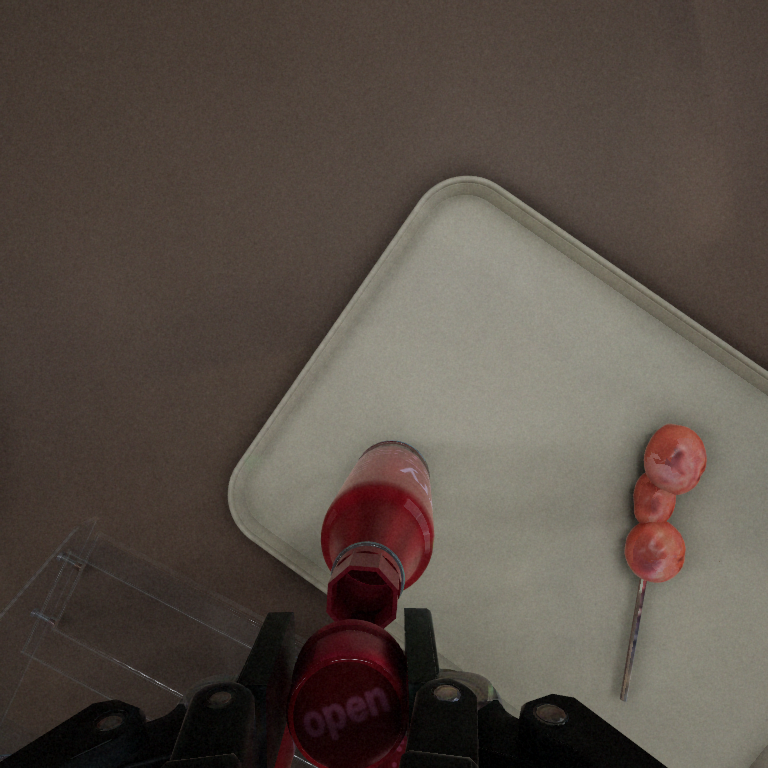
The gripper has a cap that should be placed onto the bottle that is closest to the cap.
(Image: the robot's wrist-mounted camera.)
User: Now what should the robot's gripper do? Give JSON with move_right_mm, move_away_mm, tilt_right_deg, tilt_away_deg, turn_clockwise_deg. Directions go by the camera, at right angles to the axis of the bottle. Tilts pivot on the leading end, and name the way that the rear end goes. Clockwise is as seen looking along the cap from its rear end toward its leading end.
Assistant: {"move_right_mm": -2.0, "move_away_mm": -3.3, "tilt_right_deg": -3, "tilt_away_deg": 4, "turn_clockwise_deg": 0}
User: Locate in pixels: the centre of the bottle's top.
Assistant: (361, 601)
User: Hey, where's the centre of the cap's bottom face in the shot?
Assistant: (351, 676)
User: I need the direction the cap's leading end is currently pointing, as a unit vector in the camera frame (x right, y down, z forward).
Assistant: [-0.01, 0.01, 1.00]
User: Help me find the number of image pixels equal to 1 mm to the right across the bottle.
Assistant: 3.1
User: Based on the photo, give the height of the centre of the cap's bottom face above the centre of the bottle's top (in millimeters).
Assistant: 37.0
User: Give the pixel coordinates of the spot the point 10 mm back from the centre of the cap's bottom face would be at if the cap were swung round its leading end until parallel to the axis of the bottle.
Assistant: (346, 700)
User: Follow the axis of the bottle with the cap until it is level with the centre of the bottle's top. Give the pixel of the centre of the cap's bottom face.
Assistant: (365, 612)
